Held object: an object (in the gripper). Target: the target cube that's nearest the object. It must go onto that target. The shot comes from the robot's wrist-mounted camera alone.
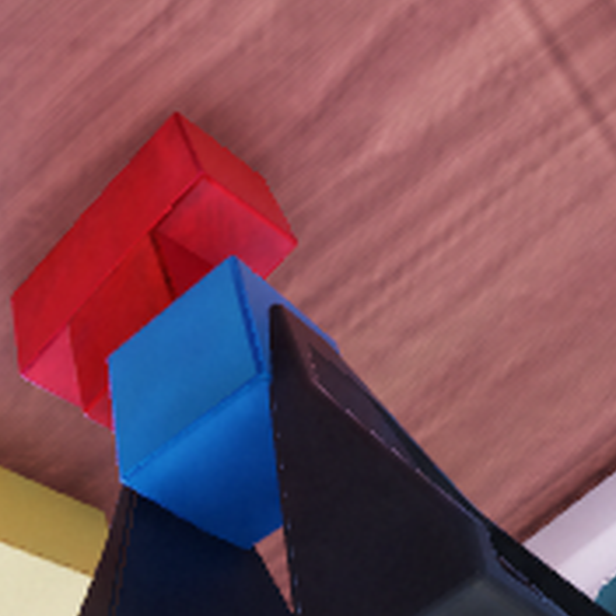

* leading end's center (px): [222, 348]
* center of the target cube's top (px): [190, 397]
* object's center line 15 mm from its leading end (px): [236, 408]
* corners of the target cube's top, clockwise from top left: [182, 307], [298, 378], [198, 475], [78, 416]
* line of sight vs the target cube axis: 43°
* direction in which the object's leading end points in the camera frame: [-0.25, -0.58, 0.77]
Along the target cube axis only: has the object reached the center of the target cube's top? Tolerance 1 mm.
no
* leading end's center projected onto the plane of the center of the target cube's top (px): [213, 325]
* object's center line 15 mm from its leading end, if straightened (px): [243, 405]
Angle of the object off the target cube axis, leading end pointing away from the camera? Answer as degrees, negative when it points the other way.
-1
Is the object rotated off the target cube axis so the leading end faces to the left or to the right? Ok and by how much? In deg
5° right
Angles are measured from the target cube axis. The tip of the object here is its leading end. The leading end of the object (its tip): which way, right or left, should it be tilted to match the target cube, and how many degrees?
Left, 5°
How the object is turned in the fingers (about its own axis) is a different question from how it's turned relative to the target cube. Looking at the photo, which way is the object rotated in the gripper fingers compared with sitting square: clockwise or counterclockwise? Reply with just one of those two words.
clockwise
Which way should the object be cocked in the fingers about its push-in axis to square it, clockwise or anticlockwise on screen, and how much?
anticlockwise, 6°
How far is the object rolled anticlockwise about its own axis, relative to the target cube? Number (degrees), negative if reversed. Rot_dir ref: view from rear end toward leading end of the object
-5
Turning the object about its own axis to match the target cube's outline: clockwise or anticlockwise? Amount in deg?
5° anticlockwise
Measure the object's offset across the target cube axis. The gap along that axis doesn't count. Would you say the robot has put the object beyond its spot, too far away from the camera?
No
